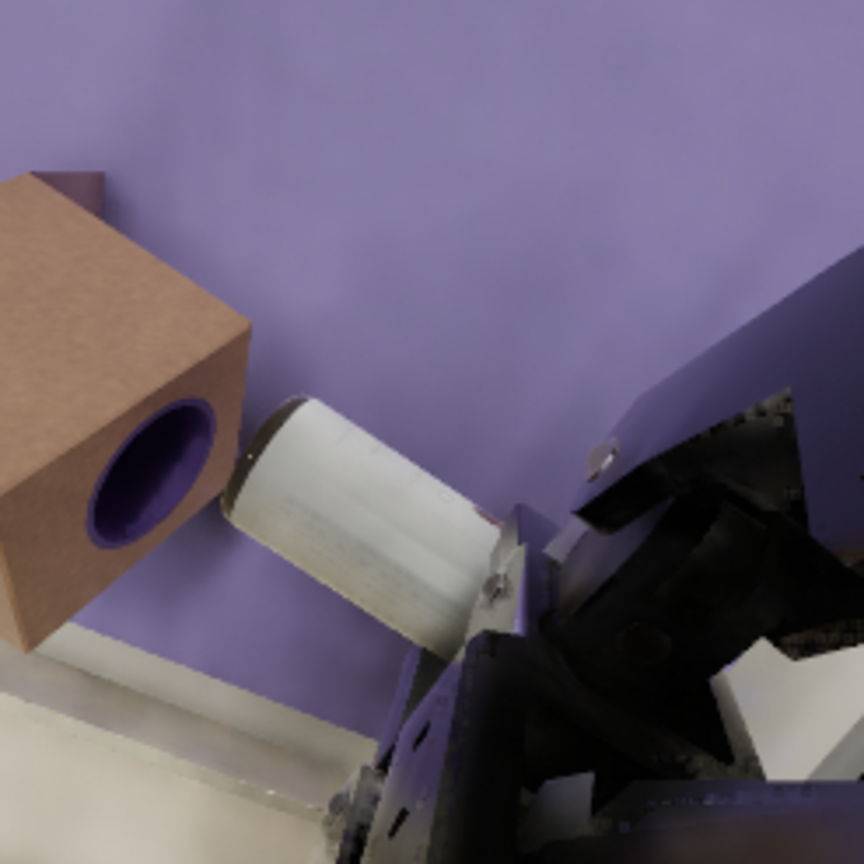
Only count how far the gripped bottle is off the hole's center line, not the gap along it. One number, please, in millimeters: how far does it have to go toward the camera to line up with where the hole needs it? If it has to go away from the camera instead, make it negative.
-8.2 mm

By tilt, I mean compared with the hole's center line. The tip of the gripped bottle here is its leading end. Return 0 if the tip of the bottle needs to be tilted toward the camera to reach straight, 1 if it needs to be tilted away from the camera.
1

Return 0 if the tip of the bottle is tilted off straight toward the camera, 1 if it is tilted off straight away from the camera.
0

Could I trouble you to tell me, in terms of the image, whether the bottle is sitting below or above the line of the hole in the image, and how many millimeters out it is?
Above, 12.8 mm

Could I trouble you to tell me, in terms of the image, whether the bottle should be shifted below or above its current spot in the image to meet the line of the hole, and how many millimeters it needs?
Below, 12.8 mm

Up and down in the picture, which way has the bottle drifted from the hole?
Up
